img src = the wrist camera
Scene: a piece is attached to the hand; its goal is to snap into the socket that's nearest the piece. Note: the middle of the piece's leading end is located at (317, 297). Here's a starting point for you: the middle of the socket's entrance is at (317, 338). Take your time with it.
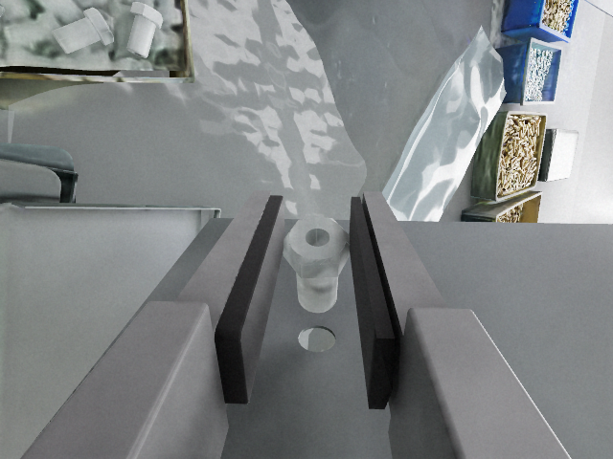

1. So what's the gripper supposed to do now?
Swing the piece's tail end 20.7° away from the viewer, pivoting on its leading end. Then guide it straight in.
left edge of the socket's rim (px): (298, 338)
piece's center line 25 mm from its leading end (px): (317, 237)
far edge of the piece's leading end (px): (317, 281)
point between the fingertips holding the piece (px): (316, 218)
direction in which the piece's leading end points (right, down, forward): [0.02, 0.70, 0.71]

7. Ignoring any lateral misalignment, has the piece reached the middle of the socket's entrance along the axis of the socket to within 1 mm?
no
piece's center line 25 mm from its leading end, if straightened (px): (317, 216)
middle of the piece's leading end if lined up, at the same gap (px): (317, 296)
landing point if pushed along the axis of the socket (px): (317, 338)
